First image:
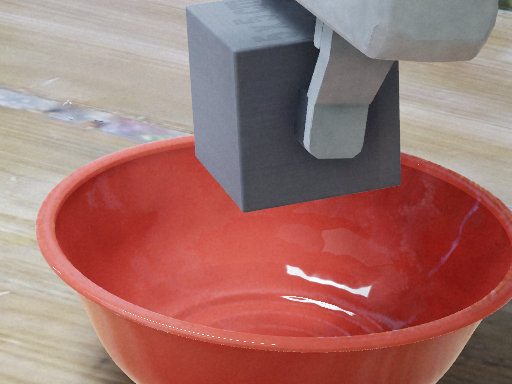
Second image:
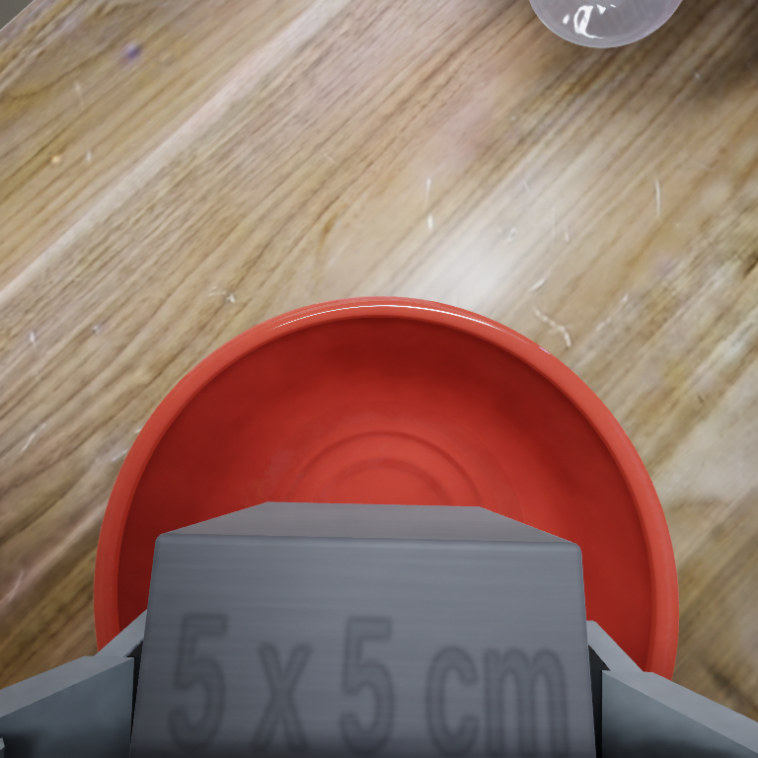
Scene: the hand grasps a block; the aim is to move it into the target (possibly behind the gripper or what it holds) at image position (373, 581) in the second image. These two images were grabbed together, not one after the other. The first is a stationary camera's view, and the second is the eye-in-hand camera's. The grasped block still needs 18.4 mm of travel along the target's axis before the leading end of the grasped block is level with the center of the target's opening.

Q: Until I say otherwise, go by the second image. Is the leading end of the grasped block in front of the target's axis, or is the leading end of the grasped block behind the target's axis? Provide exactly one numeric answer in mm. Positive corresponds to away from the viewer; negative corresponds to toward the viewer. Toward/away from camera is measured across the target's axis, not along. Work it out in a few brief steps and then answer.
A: The second image: leading end at (370, 622), target at (373, 581)
The first image: leading end at (295, 171), target at (284, 223)
Let g be the gap along the axis, d the offset away from the second image's camera, and s the offset to the right in the second image
s ≈ 1.4 mm
In the second image it looks 8.6 mm out along the axis: 0.33 g + 0.94 d - 0.02 s = 8.6
In the first image it looks 17.5 mm out along the axis: 0.91 g + 0.07 d + 0.42 s = 17.5
Solving: g = 18.4 mm, d = 2.7 mm
Final answer: 2.7

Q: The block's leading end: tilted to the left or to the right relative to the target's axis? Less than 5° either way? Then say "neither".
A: neither

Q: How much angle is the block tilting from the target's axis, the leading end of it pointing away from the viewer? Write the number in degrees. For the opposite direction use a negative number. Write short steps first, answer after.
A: Leading end at (370, 622)
30 mm back along its center line: (367, 686)
If it were straight, that would be at (355, 704)
The difference has a component of 19.3 px toward the viewer
At about 6.5 px/mm, that's 19.3 / 6.5 = 3.0 mm
Its rear end leans asin(3.0 / 30) = 6° that way, so its leading end points away from the viewer
Final answer: 6

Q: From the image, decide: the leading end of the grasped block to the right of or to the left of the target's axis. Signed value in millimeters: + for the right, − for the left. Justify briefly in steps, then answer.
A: Leading end at (370, 622), target at (373, 581)
Gap along the axis ≈ 18.4 mm
Pushed straight in, it lands at (376, 592)
Its miss has a component of 5.0 px to the right
Scale that way ≈ 3.62 px/mm
Offset = 5.0 / 3.62 = 1.4 mm
Final answer: 1.4
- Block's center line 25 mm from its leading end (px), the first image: (292, 99)
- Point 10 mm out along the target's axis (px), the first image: (286, 196)
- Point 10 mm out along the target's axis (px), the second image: (370, 595)
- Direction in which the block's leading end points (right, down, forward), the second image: [0.00, 0.20, 0.98]
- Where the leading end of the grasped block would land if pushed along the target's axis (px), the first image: (292, 221)

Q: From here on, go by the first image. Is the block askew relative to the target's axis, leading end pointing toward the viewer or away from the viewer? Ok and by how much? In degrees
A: Toward, 1°

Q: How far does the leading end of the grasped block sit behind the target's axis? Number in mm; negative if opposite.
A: 1.9

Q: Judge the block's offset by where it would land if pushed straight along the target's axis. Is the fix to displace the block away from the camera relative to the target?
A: No
